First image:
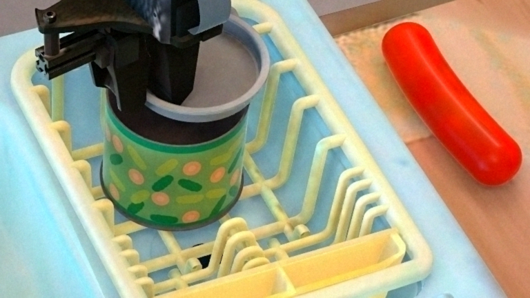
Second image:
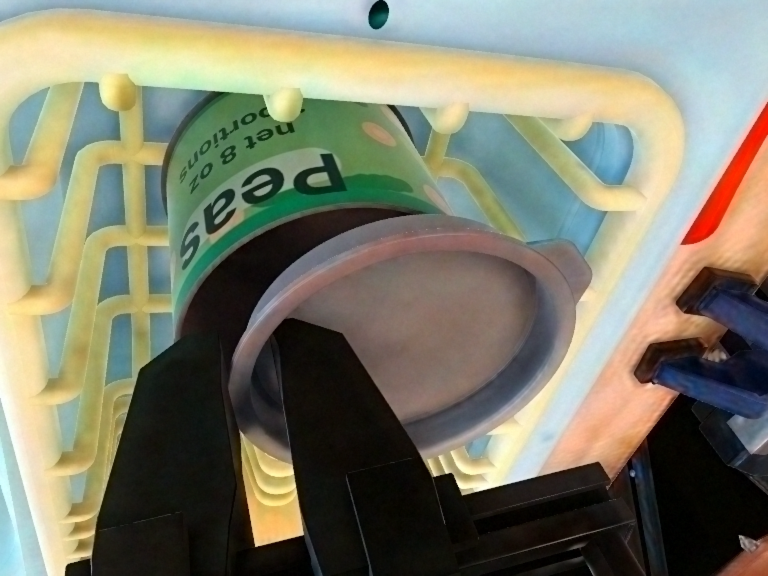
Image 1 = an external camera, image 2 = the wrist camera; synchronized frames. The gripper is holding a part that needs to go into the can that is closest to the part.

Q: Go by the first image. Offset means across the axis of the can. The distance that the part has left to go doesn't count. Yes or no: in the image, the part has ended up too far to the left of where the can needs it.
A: No
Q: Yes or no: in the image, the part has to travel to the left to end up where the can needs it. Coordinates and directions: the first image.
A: Yes
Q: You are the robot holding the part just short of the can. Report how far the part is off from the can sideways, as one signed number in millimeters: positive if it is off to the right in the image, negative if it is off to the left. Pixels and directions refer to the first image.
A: +6.3 mm
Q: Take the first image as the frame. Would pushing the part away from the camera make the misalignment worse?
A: Yes
